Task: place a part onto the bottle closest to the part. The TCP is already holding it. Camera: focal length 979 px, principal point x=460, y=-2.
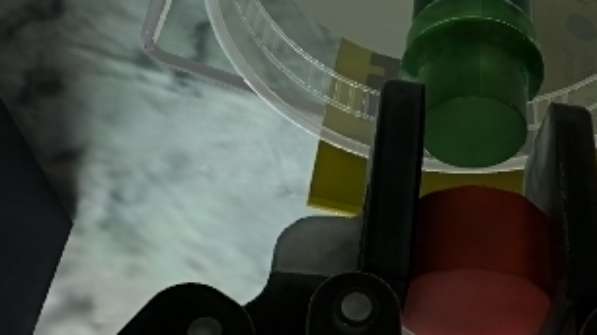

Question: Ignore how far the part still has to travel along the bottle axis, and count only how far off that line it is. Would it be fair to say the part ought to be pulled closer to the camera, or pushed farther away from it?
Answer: pushed
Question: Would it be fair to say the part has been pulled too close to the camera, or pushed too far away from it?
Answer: pulled
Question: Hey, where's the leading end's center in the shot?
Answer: x=473, y=229
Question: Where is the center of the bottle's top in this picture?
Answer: x=472, y=133
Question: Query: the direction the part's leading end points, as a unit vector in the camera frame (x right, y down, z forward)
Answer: [0.01, -0.66, 0.75]
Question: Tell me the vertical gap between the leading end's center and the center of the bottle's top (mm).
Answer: 26.4
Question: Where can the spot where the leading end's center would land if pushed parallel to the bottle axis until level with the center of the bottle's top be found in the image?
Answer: x=474, y=106
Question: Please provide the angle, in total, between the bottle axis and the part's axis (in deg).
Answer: 0
